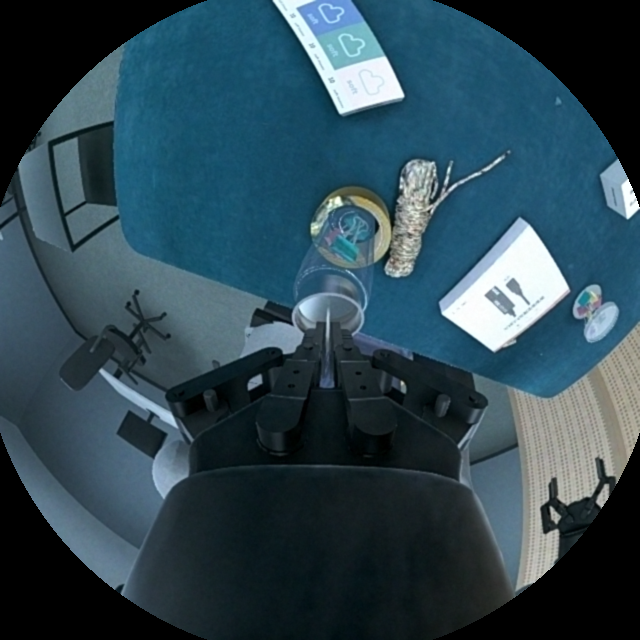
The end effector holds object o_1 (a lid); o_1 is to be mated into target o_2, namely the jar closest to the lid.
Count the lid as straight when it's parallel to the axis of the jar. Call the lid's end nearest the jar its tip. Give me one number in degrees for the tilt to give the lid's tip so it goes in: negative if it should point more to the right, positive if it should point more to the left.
-10.4°
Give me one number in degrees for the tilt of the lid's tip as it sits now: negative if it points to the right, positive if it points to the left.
+10.4°
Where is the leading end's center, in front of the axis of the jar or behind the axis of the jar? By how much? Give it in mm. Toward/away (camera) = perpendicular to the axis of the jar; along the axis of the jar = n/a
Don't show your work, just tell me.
4 mm in front
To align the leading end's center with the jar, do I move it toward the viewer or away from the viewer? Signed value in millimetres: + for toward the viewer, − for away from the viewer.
-4
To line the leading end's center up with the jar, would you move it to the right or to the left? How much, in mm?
1 mm right
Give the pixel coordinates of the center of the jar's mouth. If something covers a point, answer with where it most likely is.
(330, 298)
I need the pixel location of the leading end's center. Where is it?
(328, 299)
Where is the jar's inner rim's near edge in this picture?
(338, 270)
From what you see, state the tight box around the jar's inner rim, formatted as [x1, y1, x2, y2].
[297, 269, 364, 323]
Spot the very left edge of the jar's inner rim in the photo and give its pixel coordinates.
(297, 289)
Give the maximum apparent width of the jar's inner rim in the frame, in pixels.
68
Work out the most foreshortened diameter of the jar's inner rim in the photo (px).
53
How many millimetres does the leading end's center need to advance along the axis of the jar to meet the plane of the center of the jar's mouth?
6 mm
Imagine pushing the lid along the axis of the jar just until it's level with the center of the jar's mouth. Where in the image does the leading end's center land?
(329, 294)
